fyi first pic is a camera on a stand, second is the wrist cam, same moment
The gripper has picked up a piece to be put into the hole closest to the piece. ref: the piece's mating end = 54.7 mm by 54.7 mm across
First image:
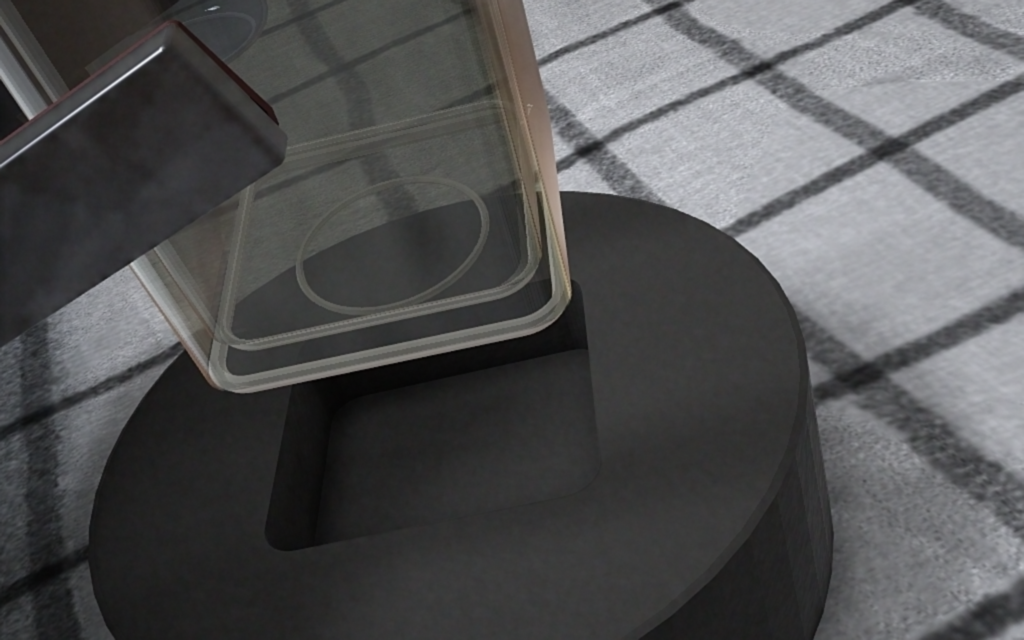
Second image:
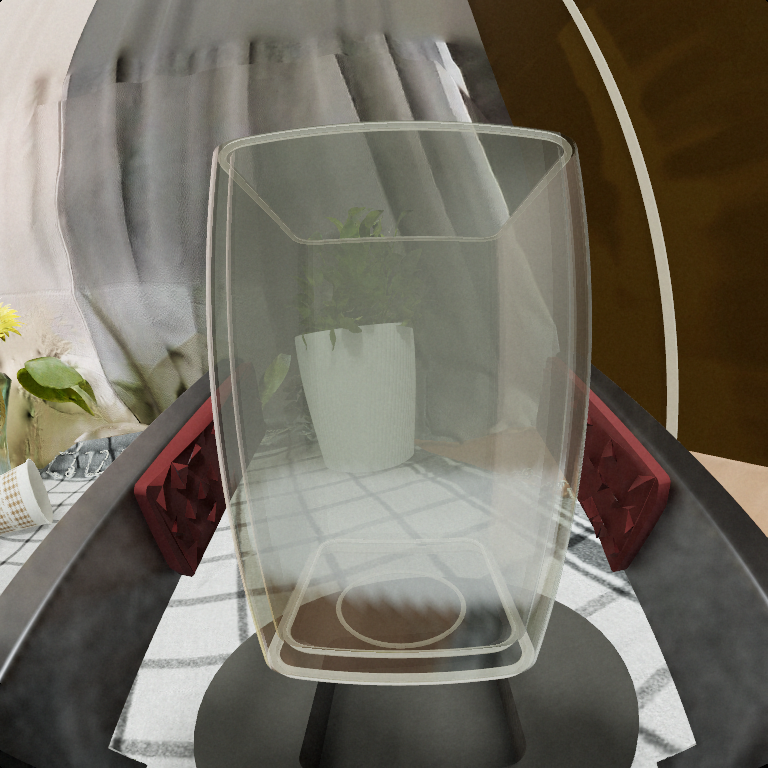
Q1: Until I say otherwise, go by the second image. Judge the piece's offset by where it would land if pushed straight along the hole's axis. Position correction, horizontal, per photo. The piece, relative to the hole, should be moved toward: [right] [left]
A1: Left

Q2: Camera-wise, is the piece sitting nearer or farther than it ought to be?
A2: farther

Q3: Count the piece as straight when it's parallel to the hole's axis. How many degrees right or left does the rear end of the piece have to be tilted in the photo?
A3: 6° left.
